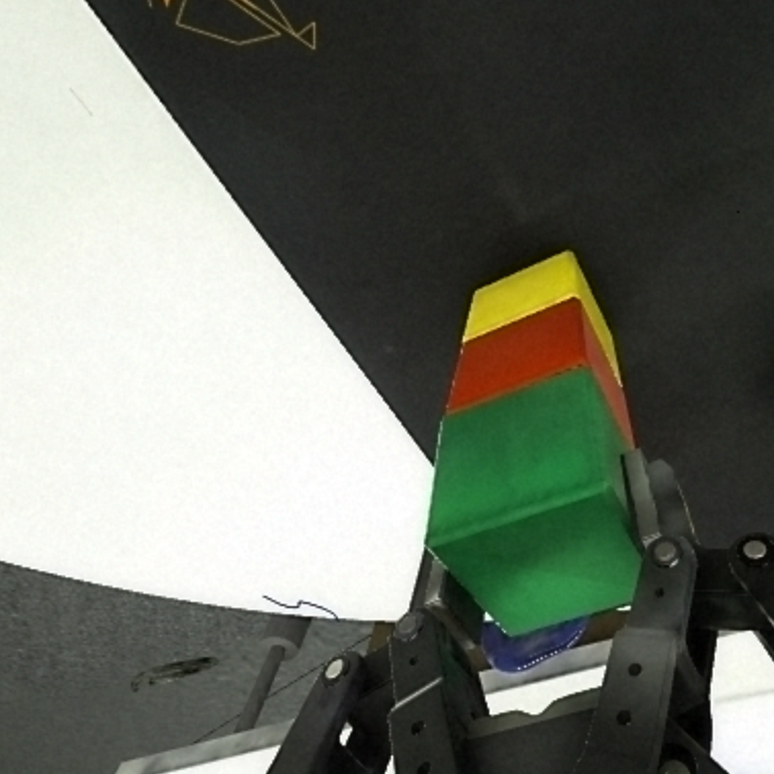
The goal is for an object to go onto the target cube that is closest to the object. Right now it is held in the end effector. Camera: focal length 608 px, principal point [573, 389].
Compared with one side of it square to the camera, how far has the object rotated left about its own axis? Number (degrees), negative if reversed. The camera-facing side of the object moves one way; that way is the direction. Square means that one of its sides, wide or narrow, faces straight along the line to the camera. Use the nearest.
21
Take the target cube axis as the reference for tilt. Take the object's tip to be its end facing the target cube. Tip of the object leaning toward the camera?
Yes
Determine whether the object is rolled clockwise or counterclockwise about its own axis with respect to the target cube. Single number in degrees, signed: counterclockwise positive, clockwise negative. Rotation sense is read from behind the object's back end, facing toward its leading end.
-1
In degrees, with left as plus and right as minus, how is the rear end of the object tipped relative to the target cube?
-2°
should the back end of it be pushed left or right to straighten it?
left
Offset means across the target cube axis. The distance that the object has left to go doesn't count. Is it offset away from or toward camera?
Toward
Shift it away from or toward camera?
Away
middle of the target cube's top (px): [544, 443]
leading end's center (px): [544, 442]
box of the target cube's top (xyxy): [444, 359, 638, 514]
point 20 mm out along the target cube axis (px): [544, 483]
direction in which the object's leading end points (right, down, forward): [-0.07, -0.61, 0.79]
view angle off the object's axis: 43 degrees
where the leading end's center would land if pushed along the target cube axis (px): [544, 436]
